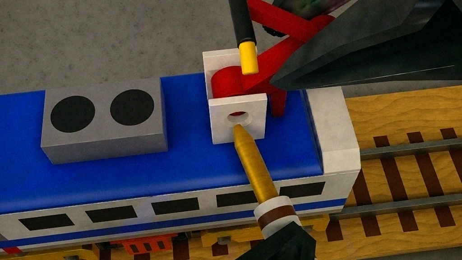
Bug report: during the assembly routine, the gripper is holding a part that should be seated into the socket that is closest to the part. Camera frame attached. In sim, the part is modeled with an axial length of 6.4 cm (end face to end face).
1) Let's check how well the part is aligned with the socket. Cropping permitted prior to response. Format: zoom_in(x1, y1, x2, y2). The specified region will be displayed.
zoom_in(170, 90, 290, 210)
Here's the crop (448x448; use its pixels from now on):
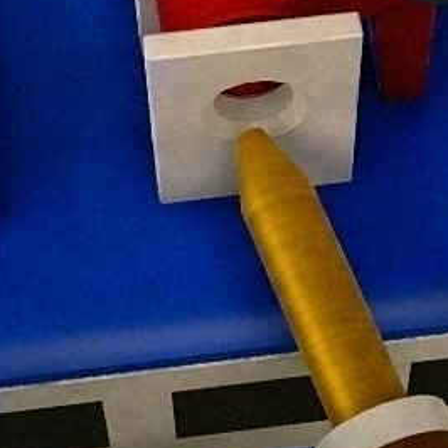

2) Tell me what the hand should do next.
Tilt the part's back end 13 degrees left, pivoting on its leading end. Move the part 1.0 mm right and 2.9 mm towards the camera. Then push it straight in.
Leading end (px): (250, 136)
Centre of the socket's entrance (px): (255, 110)
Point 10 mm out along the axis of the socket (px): (268, 192)
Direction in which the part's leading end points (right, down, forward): [-0.34, -0.81, 0.48]
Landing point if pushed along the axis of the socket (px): (248, 125)
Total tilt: 13 degrees
